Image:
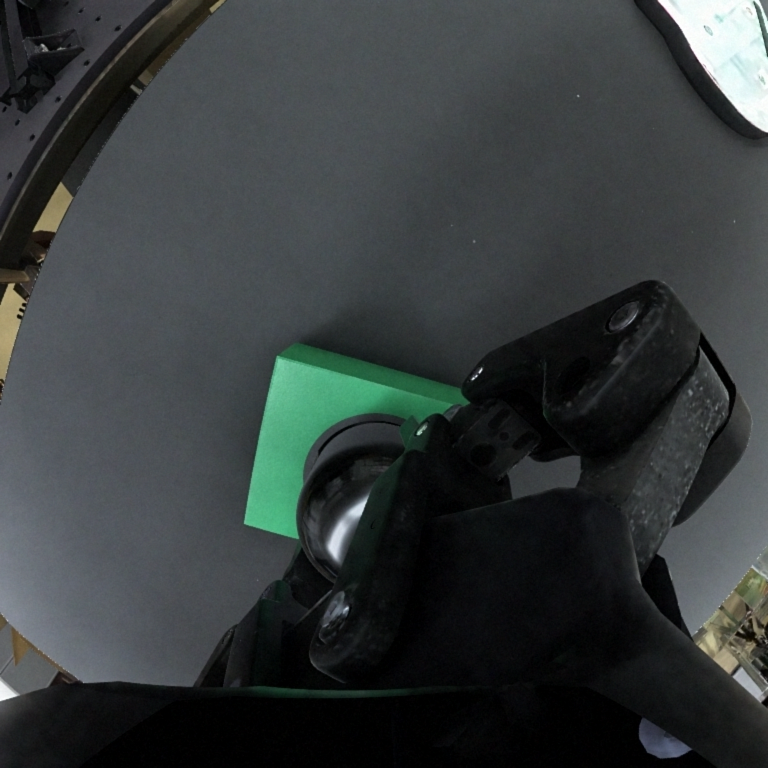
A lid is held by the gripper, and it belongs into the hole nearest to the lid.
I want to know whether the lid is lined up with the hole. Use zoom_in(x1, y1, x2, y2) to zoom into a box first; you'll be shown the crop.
zoom_in(280, 380, 490, 590)
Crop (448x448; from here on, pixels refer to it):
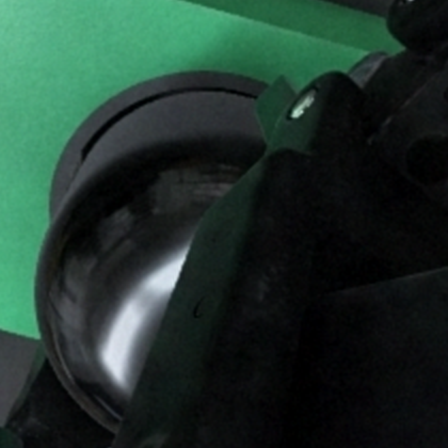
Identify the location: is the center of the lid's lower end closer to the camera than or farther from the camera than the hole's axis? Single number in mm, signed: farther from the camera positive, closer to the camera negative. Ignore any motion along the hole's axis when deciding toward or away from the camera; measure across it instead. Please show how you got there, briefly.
Leading end at (206, 228), hole at (201, 216)
Gap along the axis ≈ 5.4 mm
Pushed straight in, it lands at (205, 215)
Its miss has a component of 0.4 px closer to the camera
Scale that way ≈ 4.51 px/mm
Offset = 0.4 / 4.51 = 0.1 mm
So: -0.1
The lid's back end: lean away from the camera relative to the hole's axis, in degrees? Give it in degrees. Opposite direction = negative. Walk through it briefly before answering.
Leading end at (206, 228)
10 mm back along its center line: (207, 245)
If it were straight, that would be at (208, 254)
The difference has a component of 8.2 px closer to the camera
At about 4.82 px/mm, that's 8.2 / 4.82 = 1.7 mm
Its back end leans asin(1.7 / 10) = 10° that way, so its leading end points farther from the camera
So: -10
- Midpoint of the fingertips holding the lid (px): (199, 240)
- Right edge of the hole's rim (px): (337, 205)
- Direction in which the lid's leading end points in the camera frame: [-0.02, -0.05, 1.00]
